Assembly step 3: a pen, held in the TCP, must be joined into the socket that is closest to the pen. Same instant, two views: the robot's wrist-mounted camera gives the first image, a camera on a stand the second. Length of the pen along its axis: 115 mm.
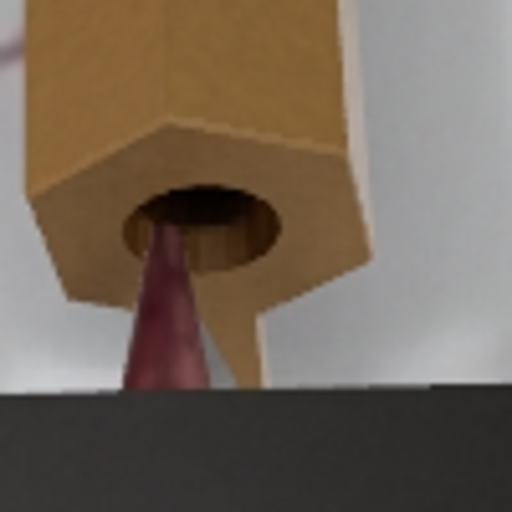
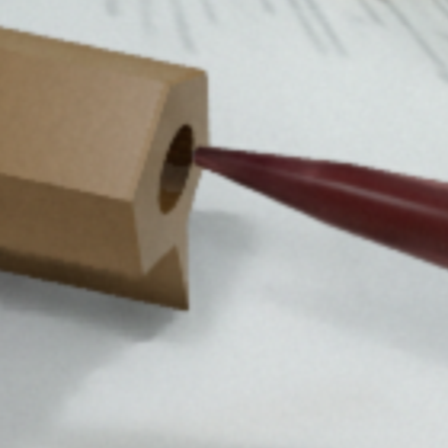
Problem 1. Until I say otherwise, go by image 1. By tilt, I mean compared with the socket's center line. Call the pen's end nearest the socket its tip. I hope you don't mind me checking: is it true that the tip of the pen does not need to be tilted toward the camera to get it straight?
Yes
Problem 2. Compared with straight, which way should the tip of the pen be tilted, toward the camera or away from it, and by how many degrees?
Away from the camera, 4°
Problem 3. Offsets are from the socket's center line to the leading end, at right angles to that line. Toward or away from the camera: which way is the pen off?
Toward the camera
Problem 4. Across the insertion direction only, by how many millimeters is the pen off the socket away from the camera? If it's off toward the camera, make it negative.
-4 mm
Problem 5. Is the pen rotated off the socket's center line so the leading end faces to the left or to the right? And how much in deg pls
1° right
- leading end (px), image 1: (165, 224)
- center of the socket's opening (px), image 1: (201, 230)
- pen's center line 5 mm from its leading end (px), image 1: (165, 291)
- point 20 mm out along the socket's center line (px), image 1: (211, 494)
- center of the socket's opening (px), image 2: (177, 168)
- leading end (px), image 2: (191, 153)
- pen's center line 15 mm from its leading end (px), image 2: (328, 191)
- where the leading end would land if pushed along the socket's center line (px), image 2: (168, 148)
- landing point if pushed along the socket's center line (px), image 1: (164, 192)
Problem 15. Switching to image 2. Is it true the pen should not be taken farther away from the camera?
No
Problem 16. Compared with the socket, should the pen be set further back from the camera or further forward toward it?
Further back
